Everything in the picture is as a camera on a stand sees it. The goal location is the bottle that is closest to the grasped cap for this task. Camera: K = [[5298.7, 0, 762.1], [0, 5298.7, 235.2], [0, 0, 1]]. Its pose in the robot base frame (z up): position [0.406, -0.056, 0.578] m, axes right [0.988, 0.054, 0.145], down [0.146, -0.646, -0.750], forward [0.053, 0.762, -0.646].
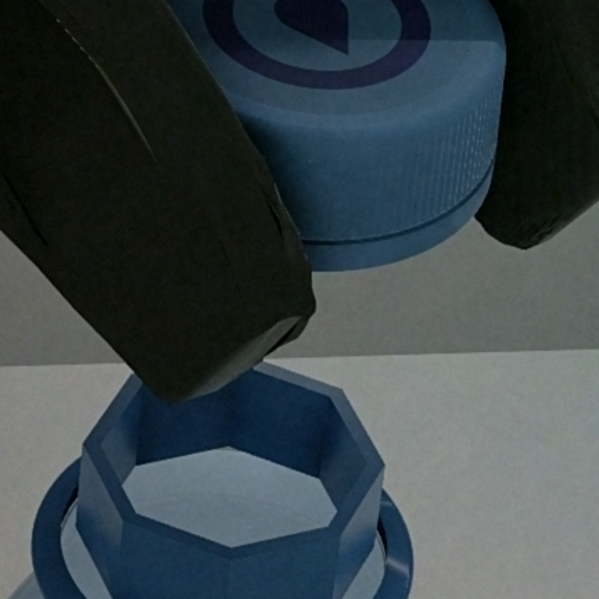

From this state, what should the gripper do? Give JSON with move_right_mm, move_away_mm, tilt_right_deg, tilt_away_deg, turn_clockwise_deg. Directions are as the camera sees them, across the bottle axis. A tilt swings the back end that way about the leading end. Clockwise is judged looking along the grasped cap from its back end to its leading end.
{"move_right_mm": -2.5, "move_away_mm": -1.4, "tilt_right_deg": -1, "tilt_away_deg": -2, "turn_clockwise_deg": 0}
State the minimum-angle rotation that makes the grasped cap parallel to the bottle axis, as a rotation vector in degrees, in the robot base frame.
[2, -1, 0]
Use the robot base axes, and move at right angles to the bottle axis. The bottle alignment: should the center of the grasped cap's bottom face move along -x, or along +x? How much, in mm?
2.5 mm -x
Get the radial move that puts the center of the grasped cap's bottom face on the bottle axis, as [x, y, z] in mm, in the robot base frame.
[-2.5, -1.5, 0.0]
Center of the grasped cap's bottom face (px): [299, 149]
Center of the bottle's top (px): [234, 453]
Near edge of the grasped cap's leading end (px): [286, 272]
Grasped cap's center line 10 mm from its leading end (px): [312, 51]
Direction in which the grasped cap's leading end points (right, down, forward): [-0.16, 0.77, 0.62]
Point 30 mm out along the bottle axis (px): [264, 185]
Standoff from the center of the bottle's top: 33.1 mm
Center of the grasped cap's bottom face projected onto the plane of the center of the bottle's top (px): [265, 445]
